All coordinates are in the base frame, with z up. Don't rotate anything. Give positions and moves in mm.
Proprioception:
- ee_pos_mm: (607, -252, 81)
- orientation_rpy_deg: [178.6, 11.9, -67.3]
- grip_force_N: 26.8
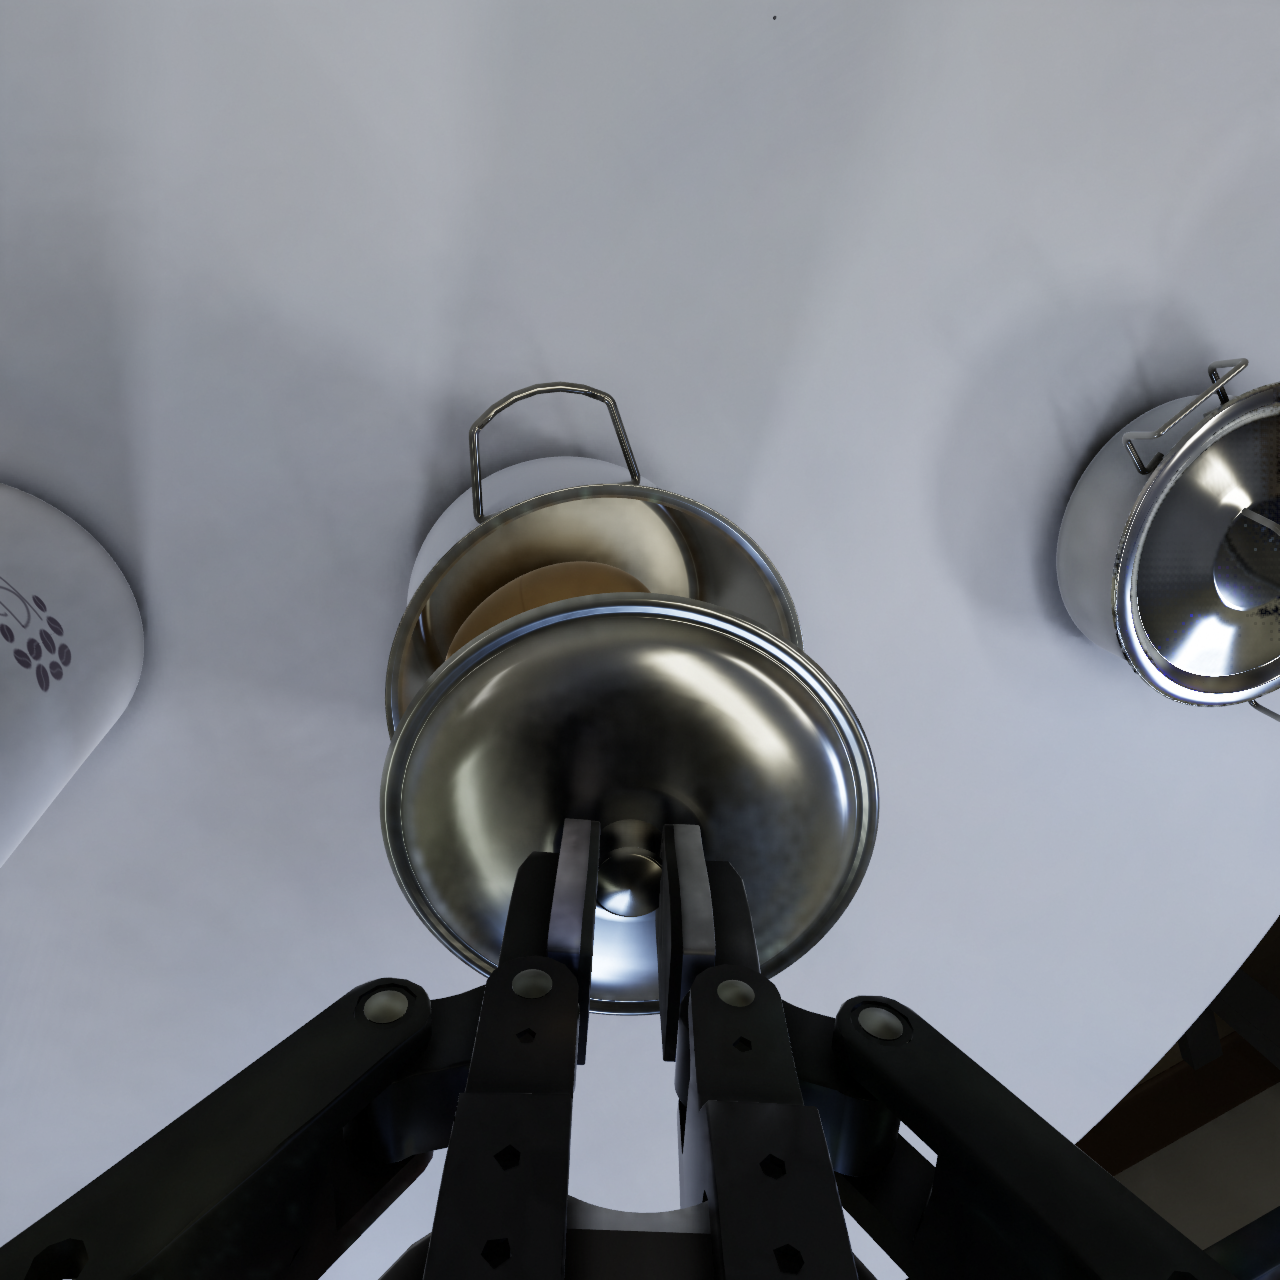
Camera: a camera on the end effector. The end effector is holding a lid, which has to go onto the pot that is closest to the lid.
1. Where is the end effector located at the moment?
(607, -252, 81)

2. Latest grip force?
26.8 N
